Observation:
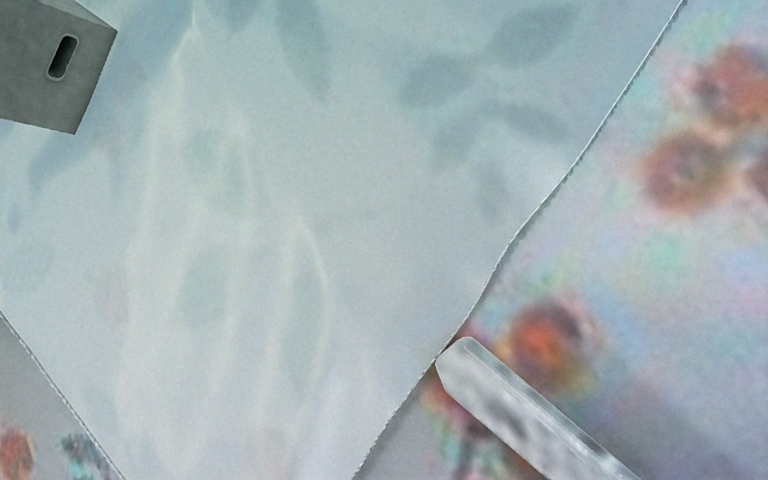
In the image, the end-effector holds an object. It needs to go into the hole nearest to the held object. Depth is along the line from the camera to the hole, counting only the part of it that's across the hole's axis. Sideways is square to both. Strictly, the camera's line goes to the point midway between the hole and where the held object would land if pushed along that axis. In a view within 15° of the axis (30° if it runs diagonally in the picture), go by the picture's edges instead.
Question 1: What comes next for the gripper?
Tilt the object's rear end 5° closer to the camera, pivoting on its leading end. Twist it 16° clockwise, as seen from its rear end. Shift the object 1.9 mm down in the image and 1.9 mm farther from the camera. Then push it straight in.
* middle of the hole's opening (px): (62, 57)
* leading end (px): (441, 352)
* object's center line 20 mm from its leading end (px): (503, 403)
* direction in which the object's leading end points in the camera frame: [-0.72, -0.57, 0.39]
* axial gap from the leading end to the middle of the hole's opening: 186.8 mm
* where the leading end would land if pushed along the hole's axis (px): (62, 50)
